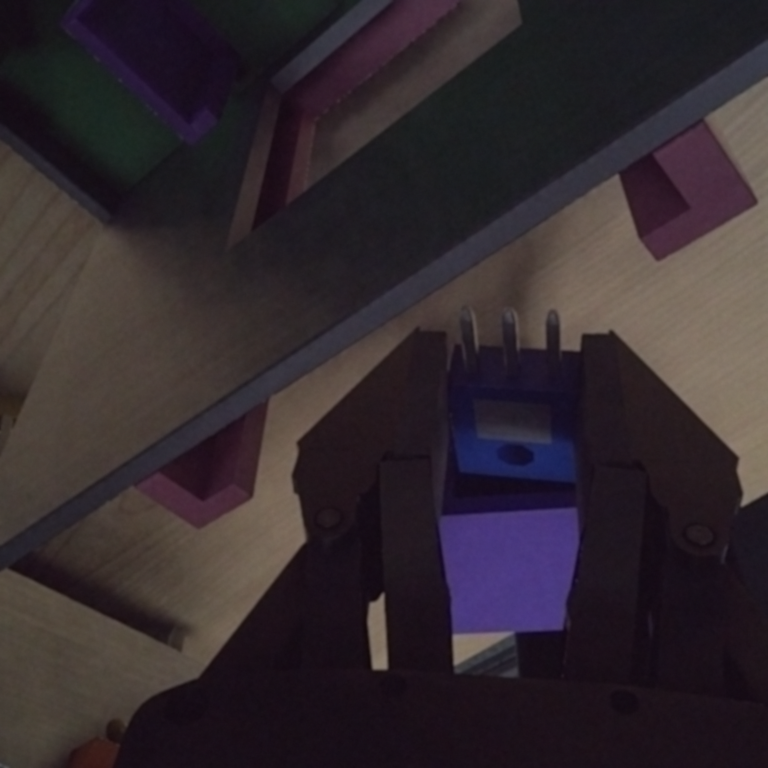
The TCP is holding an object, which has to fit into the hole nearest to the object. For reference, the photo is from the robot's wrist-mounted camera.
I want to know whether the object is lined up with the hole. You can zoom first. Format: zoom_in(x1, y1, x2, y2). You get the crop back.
zoom_in(390, 250, 730, 590)
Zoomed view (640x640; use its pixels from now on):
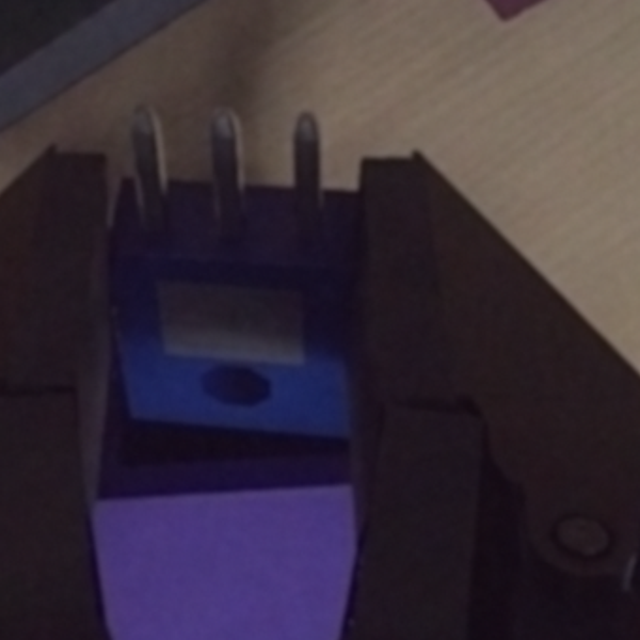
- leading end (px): (244, 390)
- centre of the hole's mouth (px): (243, 408)
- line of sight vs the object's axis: 34.1°
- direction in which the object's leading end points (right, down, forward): [0.15, 0.62, 0.77]
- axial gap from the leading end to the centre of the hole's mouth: 1.0 mm
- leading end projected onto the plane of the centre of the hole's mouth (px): (244, 396)
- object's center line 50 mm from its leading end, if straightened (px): (231, 54)
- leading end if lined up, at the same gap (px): (243, 402)
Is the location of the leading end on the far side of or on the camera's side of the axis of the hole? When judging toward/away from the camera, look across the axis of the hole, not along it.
far side
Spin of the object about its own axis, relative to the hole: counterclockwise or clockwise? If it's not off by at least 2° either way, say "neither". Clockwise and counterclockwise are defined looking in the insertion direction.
clockwise
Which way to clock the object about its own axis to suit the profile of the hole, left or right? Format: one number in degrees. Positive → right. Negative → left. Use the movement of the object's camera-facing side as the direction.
11.8
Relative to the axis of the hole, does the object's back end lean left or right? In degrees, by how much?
left, 1.0°
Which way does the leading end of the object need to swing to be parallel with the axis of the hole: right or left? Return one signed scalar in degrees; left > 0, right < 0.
1.0
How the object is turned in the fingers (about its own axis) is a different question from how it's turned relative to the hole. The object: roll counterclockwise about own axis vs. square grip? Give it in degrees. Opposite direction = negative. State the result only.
-6.0
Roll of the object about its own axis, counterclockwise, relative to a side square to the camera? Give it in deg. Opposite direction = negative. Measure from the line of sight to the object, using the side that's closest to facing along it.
-10.0
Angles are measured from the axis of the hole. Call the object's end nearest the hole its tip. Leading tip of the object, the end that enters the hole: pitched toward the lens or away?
Away
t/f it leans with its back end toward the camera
true
